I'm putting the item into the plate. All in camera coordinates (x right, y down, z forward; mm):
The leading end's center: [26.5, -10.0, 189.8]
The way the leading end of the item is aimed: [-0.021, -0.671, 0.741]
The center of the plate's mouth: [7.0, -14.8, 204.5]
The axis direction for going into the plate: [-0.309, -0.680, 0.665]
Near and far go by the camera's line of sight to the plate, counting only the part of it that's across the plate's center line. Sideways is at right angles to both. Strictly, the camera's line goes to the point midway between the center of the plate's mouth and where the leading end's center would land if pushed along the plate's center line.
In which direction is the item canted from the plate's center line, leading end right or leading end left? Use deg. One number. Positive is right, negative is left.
14
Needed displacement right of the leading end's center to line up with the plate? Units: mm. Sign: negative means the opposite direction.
-16
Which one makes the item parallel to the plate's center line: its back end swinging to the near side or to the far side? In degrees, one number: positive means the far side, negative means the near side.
10
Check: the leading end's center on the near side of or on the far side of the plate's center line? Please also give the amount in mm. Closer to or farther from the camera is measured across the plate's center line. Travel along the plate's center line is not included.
0 mm
